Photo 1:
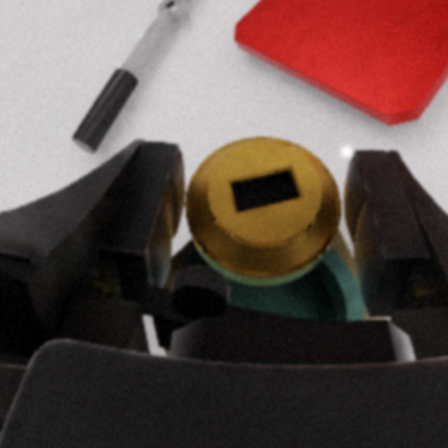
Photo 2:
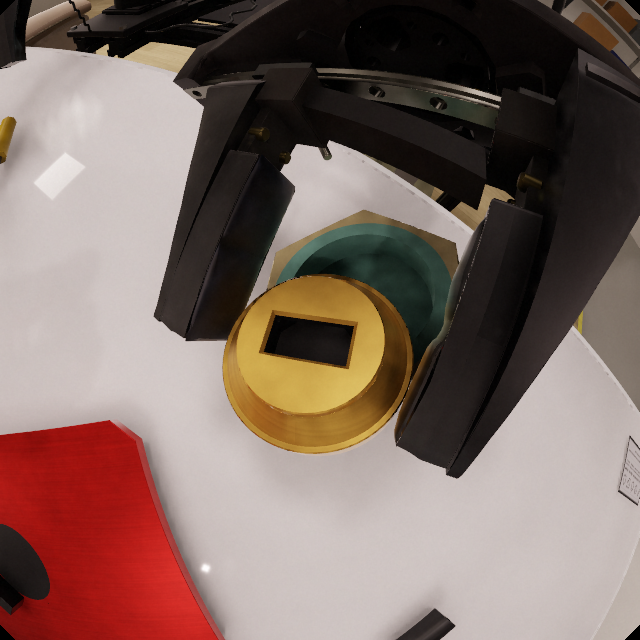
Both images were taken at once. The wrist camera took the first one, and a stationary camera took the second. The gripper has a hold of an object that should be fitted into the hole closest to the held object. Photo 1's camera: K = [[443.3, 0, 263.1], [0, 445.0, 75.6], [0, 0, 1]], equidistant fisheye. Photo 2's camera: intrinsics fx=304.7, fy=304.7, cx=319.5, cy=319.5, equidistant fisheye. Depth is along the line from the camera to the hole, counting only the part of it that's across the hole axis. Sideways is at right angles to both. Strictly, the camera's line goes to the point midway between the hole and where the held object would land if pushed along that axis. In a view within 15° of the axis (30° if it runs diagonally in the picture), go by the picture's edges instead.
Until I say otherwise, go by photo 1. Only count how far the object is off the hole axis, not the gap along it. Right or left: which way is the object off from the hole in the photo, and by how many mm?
Left, 13 mm

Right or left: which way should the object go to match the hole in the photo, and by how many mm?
Right, 13 mm

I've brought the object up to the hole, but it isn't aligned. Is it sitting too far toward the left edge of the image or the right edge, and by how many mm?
The left edge, 13 mm

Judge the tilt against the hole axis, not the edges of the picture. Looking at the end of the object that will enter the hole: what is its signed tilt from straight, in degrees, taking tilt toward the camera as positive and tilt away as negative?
-6°

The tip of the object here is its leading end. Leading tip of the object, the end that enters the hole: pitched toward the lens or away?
Away

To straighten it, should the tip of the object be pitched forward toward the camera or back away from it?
The tip should be pitched forward toward the camera.

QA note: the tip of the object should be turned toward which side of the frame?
Left

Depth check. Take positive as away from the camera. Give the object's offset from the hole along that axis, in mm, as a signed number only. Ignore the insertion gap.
+24

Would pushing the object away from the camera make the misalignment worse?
Yes

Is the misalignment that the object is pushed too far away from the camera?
Yes
